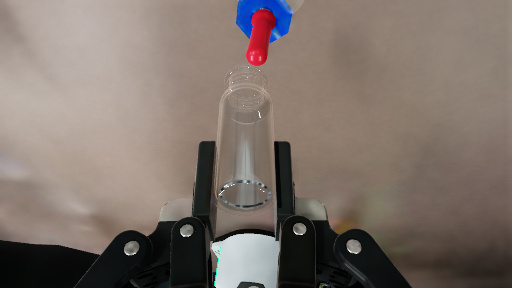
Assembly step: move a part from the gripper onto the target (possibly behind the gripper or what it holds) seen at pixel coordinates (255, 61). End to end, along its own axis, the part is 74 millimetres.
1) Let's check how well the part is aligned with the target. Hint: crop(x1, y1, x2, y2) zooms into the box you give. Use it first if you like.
crop(190, 20, 300, 130)
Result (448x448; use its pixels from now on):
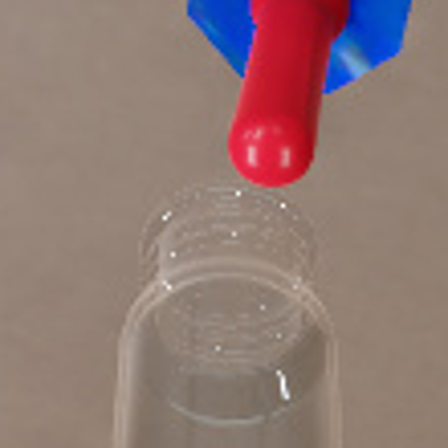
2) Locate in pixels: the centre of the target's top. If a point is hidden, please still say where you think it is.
[267, 167]
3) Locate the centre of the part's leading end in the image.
[229, 246]
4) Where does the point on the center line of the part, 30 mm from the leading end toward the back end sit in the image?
[227, 416]
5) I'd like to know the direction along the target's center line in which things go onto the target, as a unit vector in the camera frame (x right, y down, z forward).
[0.13, -0.76, 0.63]
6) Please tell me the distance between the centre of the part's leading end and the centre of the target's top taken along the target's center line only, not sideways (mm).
21.3 mm
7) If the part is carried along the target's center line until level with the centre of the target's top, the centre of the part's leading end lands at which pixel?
[251, 148]
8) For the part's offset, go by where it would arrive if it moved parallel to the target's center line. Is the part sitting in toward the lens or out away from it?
in
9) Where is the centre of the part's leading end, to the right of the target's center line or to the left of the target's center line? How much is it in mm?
Left, 2.8 mm
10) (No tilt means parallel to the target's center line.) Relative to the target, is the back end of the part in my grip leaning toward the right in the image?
Yes
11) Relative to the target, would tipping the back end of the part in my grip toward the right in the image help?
No
